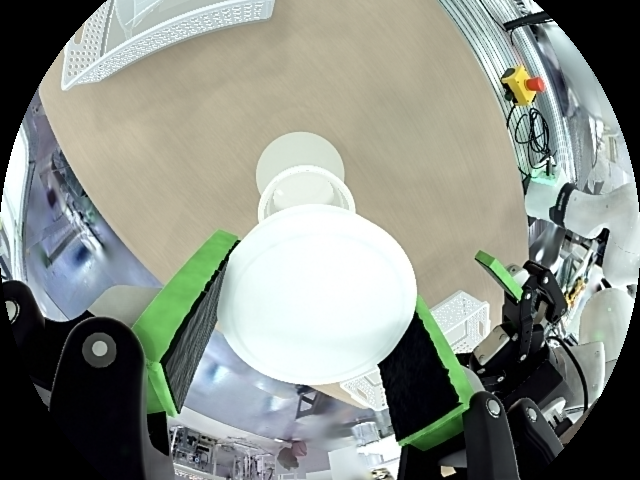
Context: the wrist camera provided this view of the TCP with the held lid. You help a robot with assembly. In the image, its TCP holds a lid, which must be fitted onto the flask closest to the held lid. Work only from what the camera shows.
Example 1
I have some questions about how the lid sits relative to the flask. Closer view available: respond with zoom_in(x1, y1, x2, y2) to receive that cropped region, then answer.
zoom_in(150, 100, 460, 410)
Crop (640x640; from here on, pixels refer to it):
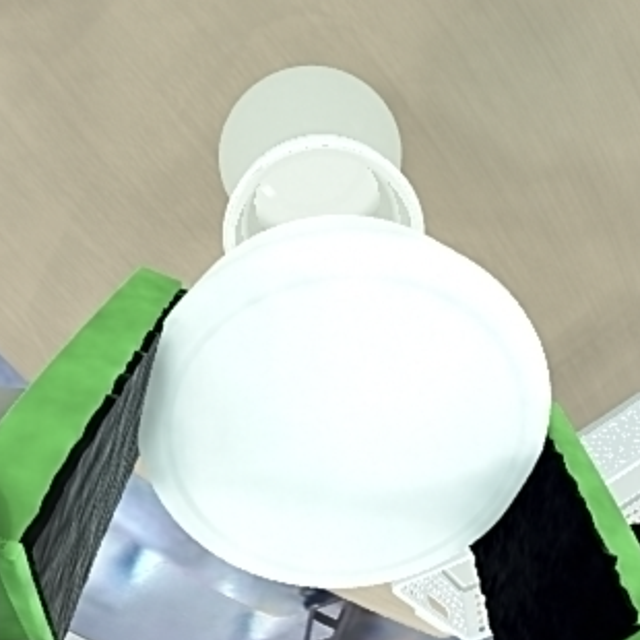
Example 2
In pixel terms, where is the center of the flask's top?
[323, 245]
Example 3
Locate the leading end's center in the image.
[339, 389]
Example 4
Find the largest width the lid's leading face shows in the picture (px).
334
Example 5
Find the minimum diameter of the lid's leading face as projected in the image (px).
299
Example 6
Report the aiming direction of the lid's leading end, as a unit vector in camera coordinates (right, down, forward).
[-0.10, -0.25, 0.96]
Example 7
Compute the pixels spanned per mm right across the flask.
4.4
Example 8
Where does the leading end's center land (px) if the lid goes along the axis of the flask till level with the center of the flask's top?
[325, 287]
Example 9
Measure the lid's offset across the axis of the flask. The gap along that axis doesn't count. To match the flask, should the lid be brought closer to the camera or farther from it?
Closer
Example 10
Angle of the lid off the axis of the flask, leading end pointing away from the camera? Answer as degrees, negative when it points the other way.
9.5
